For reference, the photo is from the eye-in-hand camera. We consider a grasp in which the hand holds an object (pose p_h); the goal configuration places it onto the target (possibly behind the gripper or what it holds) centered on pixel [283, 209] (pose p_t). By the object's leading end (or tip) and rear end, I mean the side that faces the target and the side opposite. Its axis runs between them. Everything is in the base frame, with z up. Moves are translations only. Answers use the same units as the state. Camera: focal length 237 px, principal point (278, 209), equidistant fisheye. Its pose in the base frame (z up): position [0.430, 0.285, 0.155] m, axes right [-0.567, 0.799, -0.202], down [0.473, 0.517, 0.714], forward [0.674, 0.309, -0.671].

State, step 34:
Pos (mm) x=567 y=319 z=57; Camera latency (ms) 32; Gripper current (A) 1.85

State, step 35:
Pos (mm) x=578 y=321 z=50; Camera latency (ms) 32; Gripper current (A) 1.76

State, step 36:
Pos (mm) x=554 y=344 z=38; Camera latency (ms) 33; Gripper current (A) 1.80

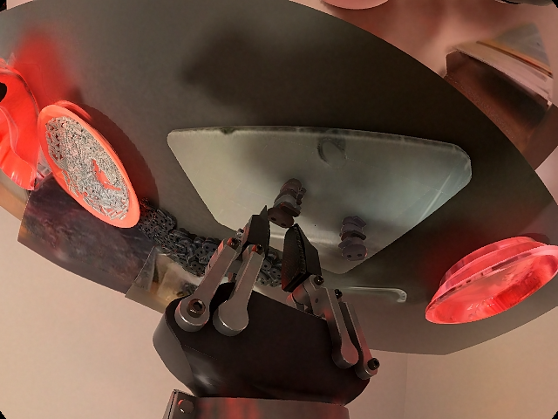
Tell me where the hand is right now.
x=554 y=344 z=38
